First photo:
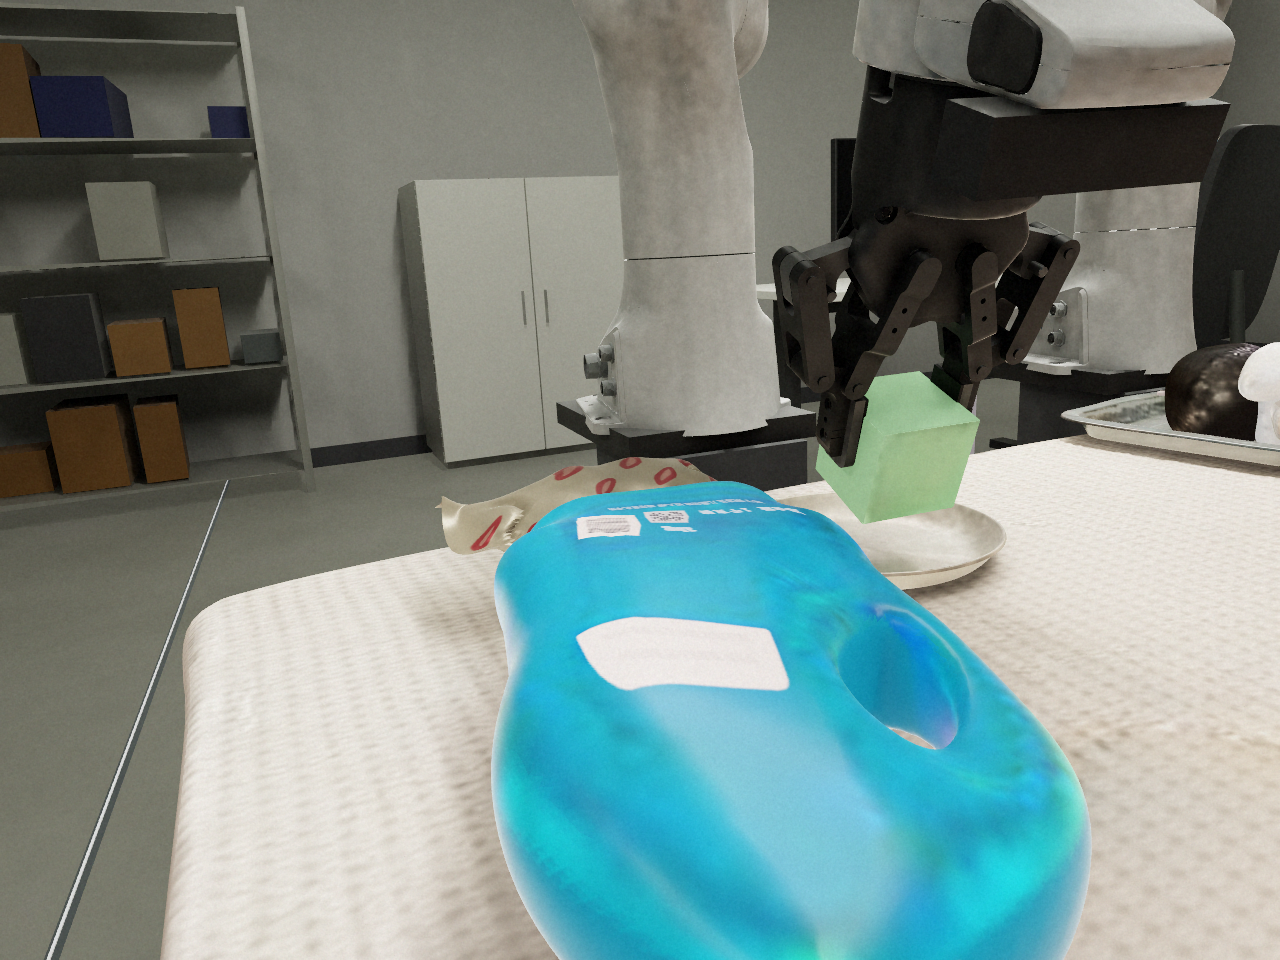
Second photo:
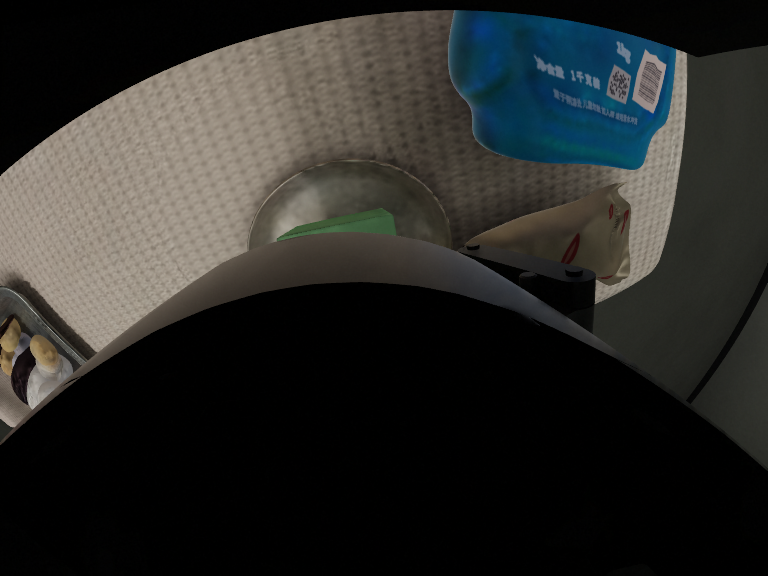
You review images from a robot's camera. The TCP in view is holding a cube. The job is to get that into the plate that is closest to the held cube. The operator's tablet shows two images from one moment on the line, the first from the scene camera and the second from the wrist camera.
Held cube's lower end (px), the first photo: [882, 488]
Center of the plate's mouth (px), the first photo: [862, 526]
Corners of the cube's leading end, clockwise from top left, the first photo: [814, 468], [900, 454], [954, 508], [862, 525]
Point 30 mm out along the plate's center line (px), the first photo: [862, 470]
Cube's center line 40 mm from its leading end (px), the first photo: [897, 418]
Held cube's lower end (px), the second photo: [347, 258]
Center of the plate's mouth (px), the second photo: [351, 262]
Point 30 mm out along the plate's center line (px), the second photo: [353, 289]
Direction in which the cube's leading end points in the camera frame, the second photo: [-0.10, -0.30, 0.95]
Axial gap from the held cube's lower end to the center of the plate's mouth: 25 mm
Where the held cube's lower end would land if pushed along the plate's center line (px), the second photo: [345, 237]
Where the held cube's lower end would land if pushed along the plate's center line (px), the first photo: [881, 536]
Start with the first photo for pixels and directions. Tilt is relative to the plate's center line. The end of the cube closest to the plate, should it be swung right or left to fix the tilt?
It should be swung right.
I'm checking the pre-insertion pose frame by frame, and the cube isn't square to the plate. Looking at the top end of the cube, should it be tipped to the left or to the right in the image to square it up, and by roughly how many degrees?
To the left, about 9°
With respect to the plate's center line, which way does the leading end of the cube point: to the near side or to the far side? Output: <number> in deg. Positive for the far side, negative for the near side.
+18
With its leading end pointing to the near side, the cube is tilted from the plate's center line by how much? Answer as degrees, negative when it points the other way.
-18
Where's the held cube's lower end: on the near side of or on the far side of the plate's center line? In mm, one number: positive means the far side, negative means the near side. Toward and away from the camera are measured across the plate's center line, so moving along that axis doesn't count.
-16
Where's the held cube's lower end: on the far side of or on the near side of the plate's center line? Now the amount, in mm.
Near side, 16 mm
